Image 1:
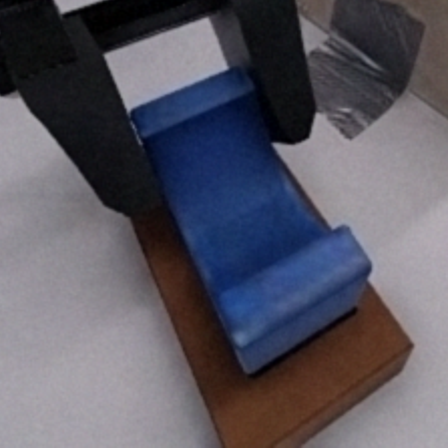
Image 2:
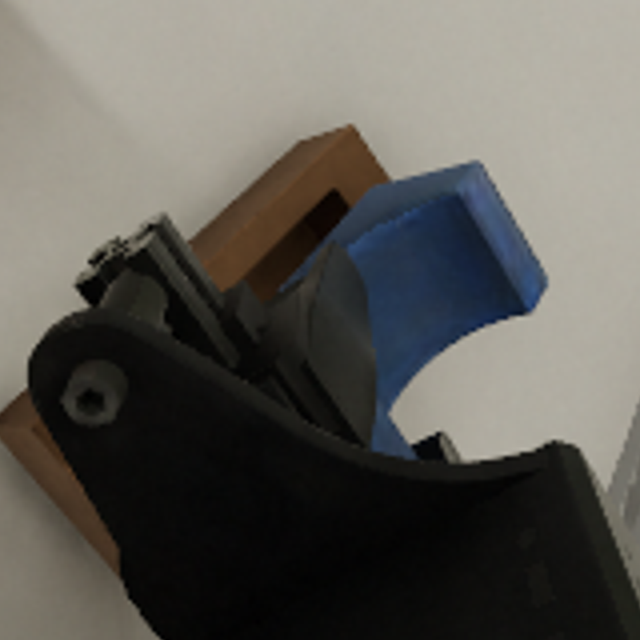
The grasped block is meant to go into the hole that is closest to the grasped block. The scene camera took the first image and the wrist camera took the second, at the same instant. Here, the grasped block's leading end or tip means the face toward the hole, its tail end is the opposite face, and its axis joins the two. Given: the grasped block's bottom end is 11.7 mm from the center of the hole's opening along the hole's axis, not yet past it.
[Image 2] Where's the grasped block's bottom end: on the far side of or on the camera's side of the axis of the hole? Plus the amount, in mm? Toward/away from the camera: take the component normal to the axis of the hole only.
Far side, 2.4 mm
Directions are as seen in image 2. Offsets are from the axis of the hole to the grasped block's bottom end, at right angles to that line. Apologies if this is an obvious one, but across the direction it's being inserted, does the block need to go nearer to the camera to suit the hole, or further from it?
nearer
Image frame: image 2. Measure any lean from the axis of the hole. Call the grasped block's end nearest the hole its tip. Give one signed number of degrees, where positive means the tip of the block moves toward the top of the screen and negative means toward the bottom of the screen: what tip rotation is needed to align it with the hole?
2
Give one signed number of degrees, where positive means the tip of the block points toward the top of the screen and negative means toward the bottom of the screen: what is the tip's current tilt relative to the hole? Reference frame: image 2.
-2
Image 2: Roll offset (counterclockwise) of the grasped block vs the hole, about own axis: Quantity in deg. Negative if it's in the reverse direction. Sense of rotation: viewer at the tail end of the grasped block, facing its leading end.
-1
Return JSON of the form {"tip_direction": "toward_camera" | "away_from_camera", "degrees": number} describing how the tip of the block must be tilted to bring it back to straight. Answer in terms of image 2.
{"tip_direction": "away_from_camera", "degrees": 7}
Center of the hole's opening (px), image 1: (250, 244)
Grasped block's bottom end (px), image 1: (246, 230)
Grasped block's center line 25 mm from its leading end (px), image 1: (239, 187)
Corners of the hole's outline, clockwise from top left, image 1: (159, 187), (250, 147), (359, 311), (251, 381)
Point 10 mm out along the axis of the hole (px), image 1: (248, 225)
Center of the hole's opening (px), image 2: (283, 343)
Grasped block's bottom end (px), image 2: (328, 339)
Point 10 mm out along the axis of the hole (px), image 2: (312, 341)
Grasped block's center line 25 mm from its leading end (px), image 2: (427, 329)
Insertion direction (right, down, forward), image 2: [-0.64, 0.21, 0.74]
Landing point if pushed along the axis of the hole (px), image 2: (293, 342)
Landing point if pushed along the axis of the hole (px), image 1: (249, 252)
